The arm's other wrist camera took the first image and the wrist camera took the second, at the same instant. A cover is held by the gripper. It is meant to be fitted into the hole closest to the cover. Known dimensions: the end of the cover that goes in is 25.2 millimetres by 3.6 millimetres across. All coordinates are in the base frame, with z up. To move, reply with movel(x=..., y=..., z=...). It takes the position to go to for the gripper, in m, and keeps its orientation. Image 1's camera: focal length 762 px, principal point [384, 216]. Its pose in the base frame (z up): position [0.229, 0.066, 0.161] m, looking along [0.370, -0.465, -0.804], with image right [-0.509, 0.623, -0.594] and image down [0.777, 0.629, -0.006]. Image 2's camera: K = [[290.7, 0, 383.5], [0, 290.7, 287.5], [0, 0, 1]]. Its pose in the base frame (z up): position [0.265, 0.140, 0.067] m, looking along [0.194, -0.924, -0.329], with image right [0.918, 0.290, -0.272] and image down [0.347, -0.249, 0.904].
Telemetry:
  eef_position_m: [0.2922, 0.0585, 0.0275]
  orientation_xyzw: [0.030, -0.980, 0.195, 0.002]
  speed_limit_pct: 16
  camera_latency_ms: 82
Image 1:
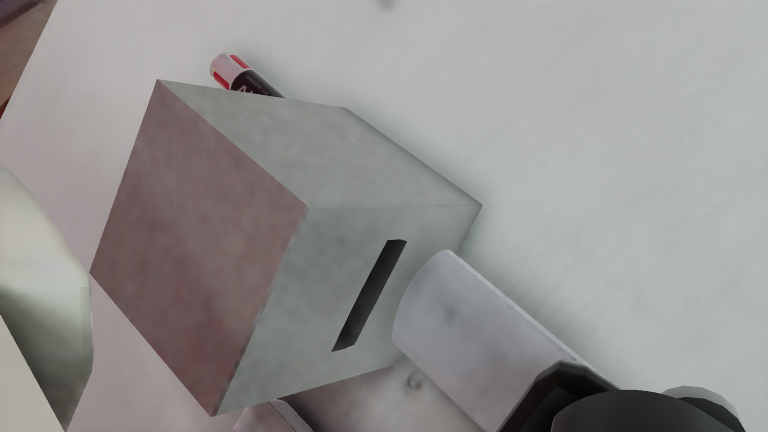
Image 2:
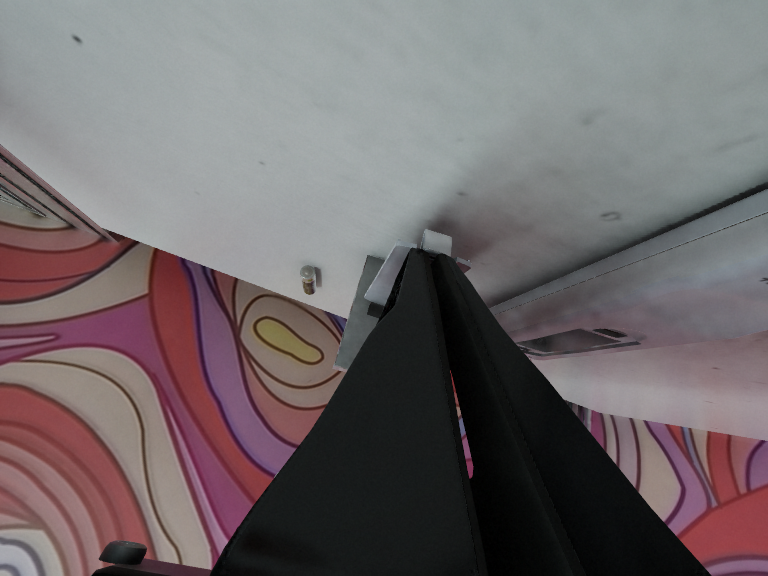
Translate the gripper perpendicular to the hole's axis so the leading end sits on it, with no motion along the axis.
movel(x=0.2988, y=0.0593, z=0.0301)
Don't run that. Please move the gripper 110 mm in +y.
movel(x=0.2922, y=0.1685, z=0.0275)
